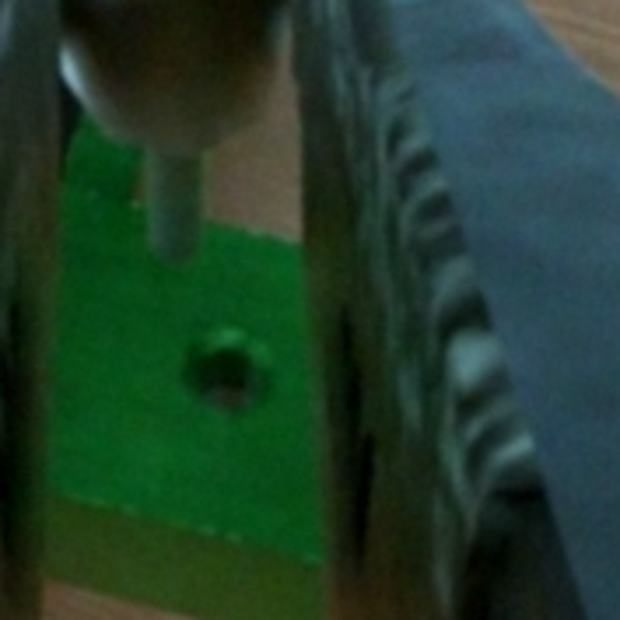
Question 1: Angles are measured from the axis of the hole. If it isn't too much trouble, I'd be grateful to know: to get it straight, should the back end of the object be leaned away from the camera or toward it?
Away
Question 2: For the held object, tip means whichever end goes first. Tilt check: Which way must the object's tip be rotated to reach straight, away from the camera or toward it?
The tip must be rotated 1.7° toward the camera.
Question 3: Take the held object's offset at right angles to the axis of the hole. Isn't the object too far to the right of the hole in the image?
No
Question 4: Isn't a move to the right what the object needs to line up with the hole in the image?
Yes
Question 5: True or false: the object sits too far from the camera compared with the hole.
True
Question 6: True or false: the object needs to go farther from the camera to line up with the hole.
False
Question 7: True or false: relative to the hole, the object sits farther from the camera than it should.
True
